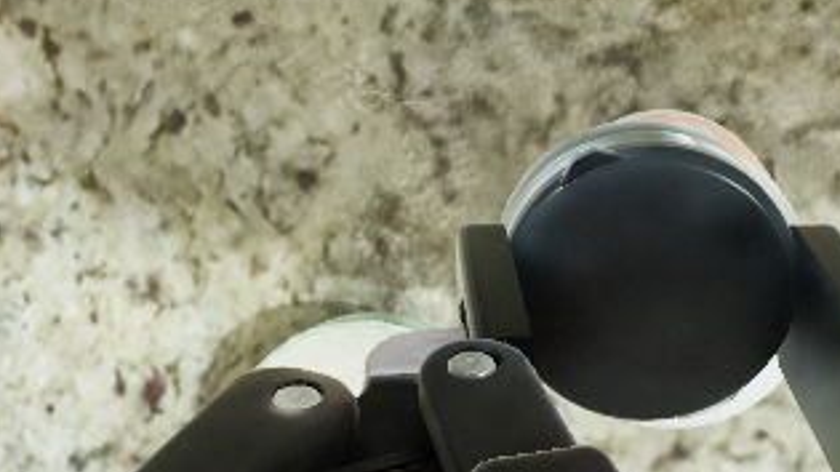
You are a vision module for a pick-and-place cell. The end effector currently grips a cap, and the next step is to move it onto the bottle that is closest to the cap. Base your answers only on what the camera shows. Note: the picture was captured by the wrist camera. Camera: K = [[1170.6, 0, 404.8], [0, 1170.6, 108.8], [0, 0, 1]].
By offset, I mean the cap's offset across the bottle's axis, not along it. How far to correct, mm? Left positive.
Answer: -4.4 mm
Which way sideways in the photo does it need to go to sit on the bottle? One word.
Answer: right
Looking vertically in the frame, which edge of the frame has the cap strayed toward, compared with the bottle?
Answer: The top edge
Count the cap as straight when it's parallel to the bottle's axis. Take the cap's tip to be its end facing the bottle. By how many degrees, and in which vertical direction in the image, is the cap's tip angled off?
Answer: 12° up
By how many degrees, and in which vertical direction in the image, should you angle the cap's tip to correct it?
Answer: 12° down
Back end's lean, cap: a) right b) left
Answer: a
